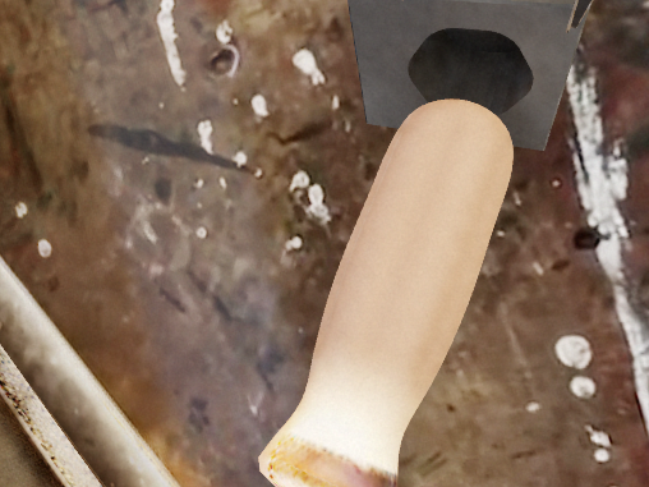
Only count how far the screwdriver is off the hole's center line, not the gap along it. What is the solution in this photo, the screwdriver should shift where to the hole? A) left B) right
A
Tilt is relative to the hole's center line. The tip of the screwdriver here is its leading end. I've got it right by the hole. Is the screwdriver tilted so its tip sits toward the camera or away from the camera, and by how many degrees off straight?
Tip toward the camera, 2°
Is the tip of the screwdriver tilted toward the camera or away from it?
toward
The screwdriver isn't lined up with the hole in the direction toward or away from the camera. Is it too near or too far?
Too far
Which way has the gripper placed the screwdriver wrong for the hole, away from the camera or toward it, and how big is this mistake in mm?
Away from the camera, 2 mm.
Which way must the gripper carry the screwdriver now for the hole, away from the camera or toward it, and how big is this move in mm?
Toward the camera, 2 mm.
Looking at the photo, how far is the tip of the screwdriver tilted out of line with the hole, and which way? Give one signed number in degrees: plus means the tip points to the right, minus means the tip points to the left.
2°
